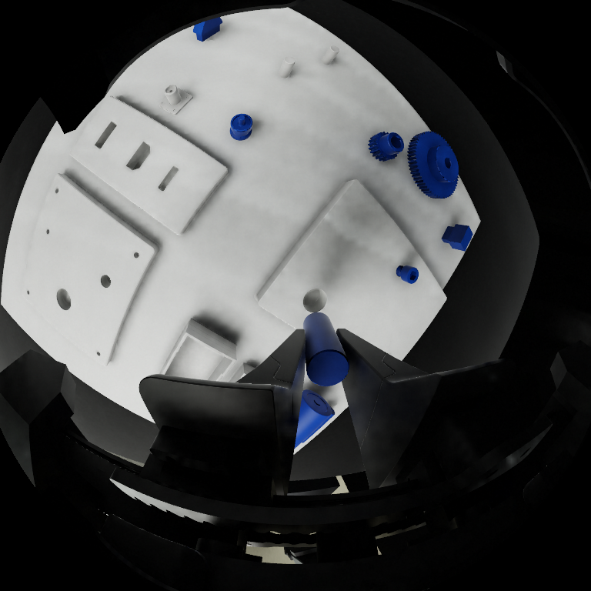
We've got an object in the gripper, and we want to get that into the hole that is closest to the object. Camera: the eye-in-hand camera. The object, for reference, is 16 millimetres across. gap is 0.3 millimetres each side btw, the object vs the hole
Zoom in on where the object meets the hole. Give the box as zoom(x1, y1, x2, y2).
zoom(220, 230, 390, 400)
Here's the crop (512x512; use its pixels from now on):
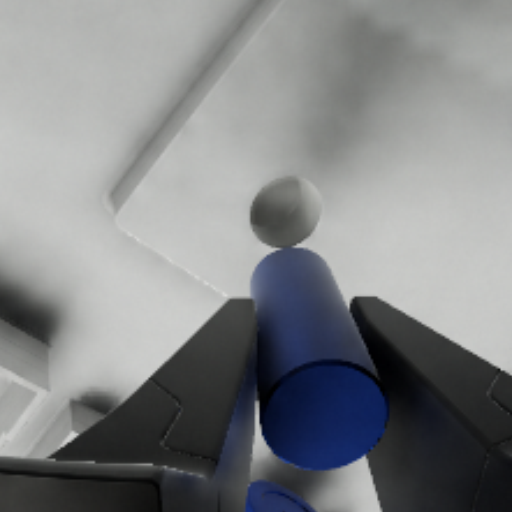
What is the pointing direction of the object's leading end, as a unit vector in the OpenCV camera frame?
[0.01, -0.20, 0.98]
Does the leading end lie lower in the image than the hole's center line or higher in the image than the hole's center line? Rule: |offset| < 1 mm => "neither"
Lower
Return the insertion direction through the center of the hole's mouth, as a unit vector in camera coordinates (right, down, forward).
[-0.25, -0.32, 0.91]
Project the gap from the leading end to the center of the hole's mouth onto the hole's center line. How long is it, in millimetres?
25.0 mm
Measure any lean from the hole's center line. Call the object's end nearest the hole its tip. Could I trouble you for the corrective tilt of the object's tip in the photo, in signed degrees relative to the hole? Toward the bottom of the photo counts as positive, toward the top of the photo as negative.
-7°
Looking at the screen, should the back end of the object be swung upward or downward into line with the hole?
downward
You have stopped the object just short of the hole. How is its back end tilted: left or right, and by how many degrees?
Left, 15°
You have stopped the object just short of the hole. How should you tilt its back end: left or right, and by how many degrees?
Right, 15°
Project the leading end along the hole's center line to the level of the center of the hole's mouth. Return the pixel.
(253, 237)
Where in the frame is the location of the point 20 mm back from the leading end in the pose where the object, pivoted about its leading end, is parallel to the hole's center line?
(332, 339)
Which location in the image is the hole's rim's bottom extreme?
(285, 247)
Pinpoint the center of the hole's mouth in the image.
(286, 212)
